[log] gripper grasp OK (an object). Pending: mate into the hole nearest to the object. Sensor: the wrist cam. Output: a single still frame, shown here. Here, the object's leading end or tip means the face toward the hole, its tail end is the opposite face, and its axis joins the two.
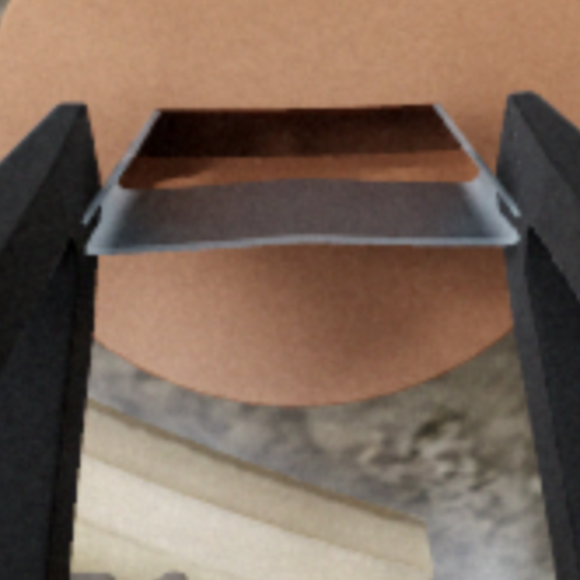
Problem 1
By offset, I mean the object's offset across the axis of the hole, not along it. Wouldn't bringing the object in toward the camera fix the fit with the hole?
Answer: No
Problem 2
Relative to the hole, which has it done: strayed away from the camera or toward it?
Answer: toward
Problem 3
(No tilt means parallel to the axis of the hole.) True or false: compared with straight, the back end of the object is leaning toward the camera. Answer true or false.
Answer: true
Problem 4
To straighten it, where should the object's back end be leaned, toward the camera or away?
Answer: It should be leaned away from the camera.
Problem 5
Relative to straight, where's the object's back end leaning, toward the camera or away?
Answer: It's leaning toward the camera.
